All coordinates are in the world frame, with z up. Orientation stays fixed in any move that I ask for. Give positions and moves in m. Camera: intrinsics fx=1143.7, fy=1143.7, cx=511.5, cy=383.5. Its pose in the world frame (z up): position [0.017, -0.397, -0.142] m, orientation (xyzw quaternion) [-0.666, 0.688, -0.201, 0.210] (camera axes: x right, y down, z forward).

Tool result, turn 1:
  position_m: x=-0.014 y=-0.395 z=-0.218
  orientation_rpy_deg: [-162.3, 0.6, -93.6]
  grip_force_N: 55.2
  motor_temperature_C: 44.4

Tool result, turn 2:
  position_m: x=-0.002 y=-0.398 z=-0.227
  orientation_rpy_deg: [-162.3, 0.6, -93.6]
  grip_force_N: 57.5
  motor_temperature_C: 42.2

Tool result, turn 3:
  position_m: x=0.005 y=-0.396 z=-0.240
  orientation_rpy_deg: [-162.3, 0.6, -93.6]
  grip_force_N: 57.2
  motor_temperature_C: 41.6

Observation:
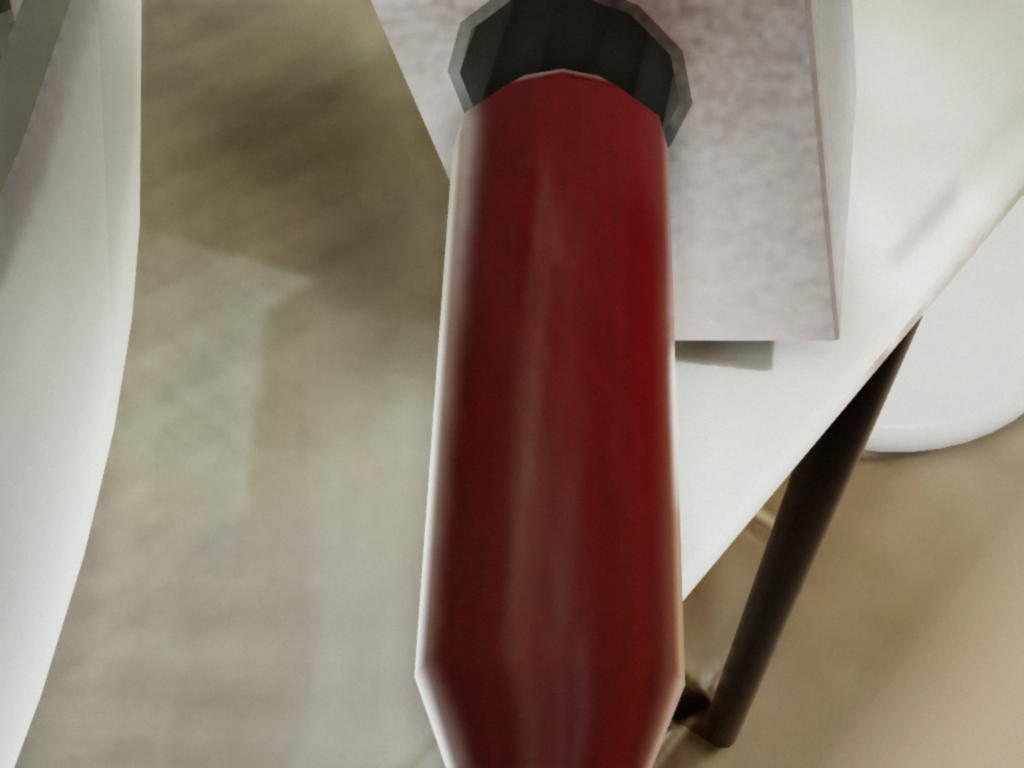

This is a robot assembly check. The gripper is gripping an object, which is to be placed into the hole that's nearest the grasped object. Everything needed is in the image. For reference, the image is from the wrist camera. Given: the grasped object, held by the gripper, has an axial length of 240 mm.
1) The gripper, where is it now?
x=0.005 y=-0.396 z=-0.240
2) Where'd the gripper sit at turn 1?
x=-0.014 y=-0.395 z=-0.218
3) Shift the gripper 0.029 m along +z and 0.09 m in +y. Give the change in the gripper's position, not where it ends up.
x=0.000 y=0.090 z=0.029
